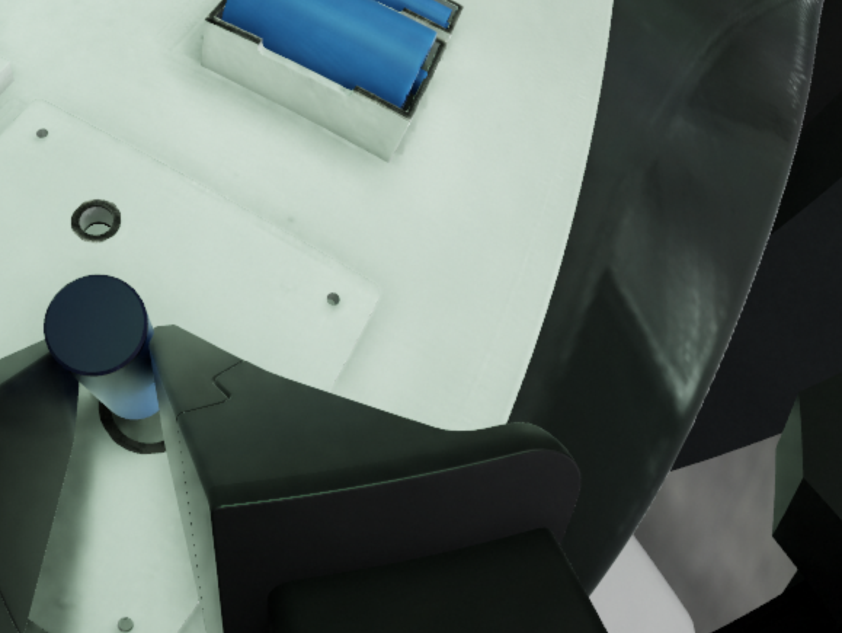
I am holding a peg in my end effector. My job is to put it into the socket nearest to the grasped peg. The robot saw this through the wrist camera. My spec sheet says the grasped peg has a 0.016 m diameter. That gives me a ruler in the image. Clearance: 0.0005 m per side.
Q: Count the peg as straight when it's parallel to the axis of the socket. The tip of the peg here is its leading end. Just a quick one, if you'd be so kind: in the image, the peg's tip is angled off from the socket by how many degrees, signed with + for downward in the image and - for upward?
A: -4°
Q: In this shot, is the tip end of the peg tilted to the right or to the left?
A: It's tilted to the right.
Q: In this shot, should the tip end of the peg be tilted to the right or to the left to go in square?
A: It should be tilted to the left.
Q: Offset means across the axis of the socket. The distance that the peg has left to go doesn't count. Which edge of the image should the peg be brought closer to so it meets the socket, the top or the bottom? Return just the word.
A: bottom
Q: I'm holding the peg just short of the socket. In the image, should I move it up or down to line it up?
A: down
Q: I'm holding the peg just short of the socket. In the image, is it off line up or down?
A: up
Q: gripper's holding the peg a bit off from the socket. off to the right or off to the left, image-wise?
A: to the left
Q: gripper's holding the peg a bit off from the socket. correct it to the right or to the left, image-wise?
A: to the right
